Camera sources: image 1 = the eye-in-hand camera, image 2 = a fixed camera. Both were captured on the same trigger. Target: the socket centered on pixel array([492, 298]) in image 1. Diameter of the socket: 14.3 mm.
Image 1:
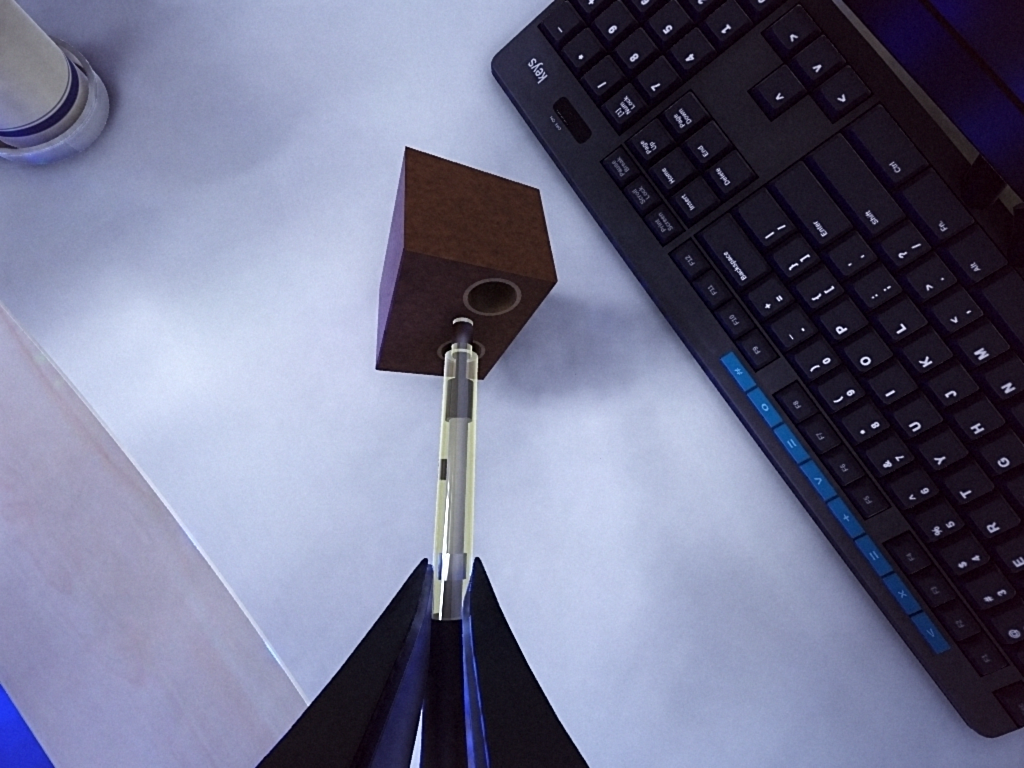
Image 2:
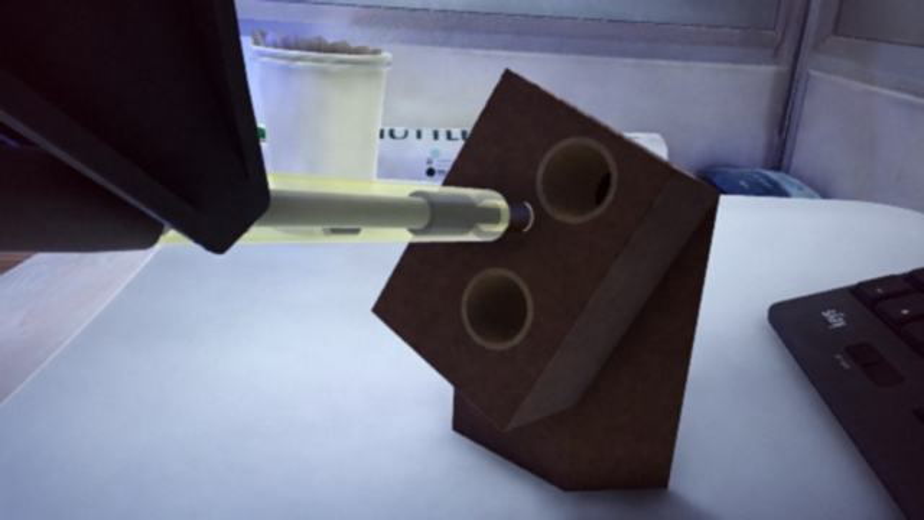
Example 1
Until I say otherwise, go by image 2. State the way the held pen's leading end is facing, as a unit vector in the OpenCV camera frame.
[0.62, -0.03, 0.79]

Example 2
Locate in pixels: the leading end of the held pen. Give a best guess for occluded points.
[521, 216]

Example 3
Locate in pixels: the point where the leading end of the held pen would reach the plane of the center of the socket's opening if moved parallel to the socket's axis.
[524, 217]

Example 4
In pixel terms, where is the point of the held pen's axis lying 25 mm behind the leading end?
[441, 213]

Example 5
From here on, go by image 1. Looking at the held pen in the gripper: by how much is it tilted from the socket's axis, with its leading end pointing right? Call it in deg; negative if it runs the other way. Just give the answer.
6

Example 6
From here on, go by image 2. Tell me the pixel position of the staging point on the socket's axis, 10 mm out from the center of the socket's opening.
[554, 173]

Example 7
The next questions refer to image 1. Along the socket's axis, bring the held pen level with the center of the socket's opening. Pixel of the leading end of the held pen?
[462, 318]

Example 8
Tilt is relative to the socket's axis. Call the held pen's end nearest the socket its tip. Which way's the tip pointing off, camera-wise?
Toward the camera.

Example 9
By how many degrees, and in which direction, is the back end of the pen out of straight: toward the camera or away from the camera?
5°, away from the camera

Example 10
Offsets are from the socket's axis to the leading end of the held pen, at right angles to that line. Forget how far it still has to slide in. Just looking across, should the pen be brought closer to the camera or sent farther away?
closer

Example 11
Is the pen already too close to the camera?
No

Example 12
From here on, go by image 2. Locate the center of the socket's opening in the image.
[575, 180]

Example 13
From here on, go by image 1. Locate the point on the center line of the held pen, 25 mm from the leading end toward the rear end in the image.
[459, 399]

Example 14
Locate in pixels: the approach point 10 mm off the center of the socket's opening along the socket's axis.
[495, 327]

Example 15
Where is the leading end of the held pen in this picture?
[462, 322]

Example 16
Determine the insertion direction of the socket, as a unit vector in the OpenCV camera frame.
[-0.11, -0.90, 0.43]
